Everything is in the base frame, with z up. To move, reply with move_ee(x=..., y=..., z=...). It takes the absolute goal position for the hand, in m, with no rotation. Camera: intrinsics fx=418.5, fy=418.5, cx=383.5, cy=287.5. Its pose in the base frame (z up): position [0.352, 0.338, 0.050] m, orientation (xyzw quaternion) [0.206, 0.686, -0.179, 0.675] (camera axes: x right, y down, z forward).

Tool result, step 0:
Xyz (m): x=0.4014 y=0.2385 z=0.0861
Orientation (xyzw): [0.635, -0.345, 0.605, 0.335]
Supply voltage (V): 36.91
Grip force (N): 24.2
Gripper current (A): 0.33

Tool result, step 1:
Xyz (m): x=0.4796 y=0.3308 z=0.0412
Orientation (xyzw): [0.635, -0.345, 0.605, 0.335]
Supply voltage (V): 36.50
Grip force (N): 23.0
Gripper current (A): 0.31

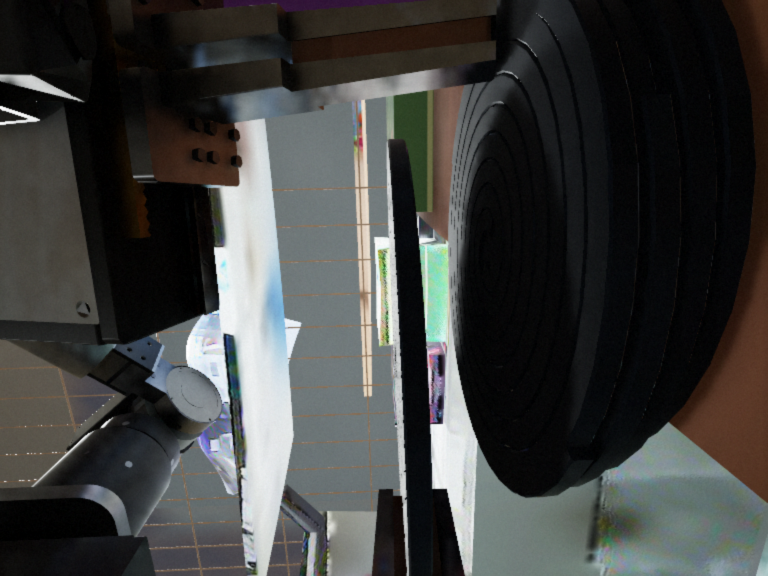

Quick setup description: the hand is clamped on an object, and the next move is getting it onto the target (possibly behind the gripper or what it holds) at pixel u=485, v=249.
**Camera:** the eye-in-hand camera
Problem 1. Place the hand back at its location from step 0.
move_ee(x=0.4014, y=0.2385, z=0.0861)
